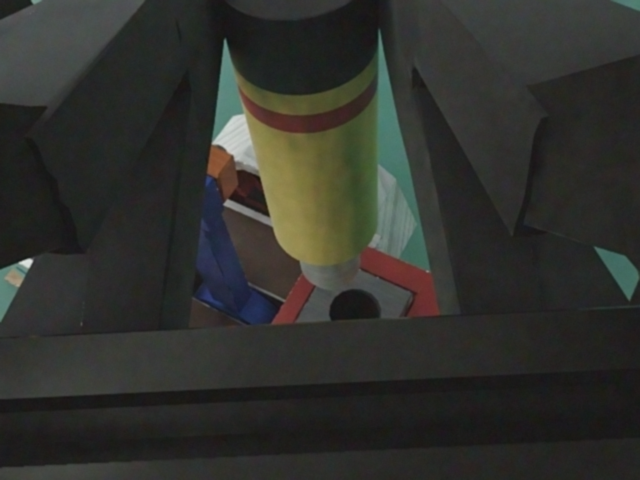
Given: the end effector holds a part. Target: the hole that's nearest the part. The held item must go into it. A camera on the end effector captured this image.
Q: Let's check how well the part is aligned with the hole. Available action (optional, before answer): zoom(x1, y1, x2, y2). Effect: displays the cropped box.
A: zoom(140, 90, 490, 440)
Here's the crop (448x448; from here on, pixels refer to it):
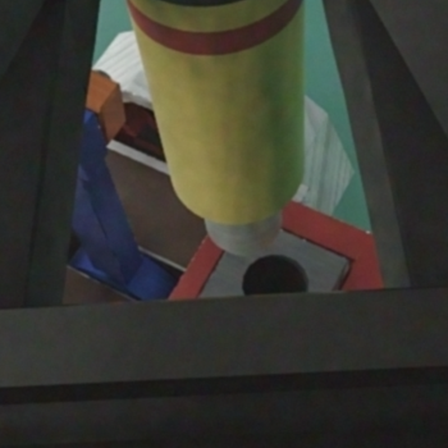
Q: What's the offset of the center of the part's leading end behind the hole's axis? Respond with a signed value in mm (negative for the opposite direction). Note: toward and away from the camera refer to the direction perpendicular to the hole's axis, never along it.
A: -2.8
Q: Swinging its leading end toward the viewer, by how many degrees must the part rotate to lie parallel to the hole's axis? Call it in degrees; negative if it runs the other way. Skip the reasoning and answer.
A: -1
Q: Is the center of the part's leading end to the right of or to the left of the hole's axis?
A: Left
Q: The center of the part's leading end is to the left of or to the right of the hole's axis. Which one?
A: Left
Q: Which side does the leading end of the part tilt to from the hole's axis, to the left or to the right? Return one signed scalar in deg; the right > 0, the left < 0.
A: 0
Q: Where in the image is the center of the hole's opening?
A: (275, 284)
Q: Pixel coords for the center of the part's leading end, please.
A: (244, 227)
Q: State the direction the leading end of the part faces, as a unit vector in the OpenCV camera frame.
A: [0.07, 0.51, 0.85]
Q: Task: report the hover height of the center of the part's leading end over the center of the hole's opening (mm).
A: 33.1
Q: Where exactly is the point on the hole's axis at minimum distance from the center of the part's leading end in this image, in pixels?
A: (271, 212)
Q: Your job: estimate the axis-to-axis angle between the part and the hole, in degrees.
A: 1
